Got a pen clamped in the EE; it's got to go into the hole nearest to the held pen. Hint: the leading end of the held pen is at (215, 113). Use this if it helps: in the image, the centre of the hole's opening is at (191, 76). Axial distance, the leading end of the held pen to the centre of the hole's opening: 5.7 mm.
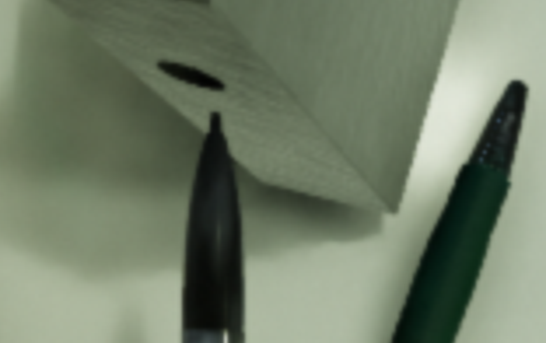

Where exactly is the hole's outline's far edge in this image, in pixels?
(189, 83)

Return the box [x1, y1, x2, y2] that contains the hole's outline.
[156, 61, 225, 90]

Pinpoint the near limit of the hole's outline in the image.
(192, 67)

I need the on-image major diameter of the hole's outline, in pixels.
73

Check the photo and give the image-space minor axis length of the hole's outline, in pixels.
16

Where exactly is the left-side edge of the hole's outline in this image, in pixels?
(156, 63)

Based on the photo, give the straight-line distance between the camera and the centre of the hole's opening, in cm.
18.6 cm

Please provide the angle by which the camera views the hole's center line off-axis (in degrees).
77

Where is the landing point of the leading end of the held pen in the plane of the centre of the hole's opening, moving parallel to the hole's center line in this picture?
(227, 71)

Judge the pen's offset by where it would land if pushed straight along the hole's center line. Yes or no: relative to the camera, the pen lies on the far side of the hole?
No

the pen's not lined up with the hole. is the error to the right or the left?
to the right

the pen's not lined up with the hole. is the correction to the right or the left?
to the left

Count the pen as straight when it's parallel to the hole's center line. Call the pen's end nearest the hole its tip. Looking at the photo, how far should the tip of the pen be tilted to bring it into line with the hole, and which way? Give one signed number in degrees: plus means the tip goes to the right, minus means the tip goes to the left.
15°

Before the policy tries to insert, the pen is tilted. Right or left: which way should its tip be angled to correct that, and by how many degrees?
Right, 15 degrees
